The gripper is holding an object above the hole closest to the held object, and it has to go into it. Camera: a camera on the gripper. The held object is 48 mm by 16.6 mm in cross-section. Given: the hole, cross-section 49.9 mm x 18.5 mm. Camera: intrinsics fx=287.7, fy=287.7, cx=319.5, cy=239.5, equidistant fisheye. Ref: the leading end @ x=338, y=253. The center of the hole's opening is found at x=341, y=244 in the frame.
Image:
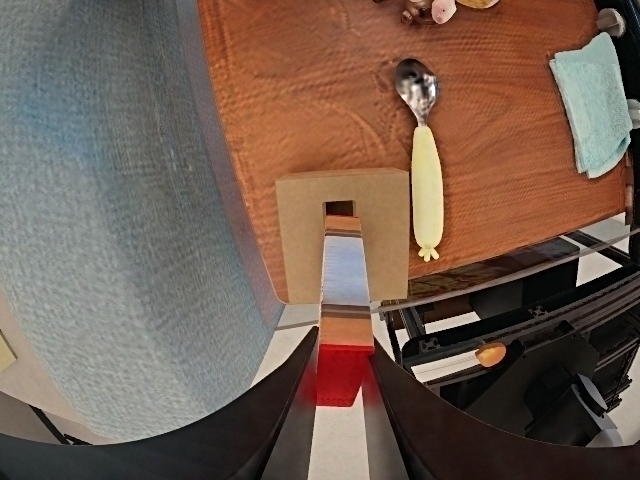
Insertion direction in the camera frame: [0.06, -0.30, 0.95]
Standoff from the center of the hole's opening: 10 mm
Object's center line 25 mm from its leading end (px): x=338, y=286
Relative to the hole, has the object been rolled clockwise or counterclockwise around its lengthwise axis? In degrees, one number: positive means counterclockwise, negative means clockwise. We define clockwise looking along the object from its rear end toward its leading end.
-8
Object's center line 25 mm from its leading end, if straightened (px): x=338, y=271
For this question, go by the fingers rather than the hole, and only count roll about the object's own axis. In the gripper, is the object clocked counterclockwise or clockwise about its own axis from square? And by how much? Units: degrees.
Clockwise, 6 degrees
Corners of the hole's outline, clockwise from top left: x=321, y=201, x=355, y=200, x=358, y=283, x=327, y=284
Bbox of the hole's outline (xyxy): [321, 200, 358, 284]
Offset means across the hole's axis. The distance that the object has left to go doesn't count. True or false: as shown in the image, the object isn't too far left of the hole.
False
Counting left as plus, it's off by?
2 mm
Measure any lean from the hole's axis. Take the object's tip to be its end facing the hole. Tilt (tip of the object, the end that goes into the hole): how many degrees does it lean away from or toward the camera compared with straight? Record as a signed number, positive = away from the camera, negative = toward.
-19°
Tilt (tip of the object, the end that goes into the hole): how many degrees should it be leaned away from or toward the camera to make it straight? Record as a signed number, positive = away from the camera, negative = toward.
19°
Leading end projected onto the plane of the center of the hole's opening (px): x=338, y=247
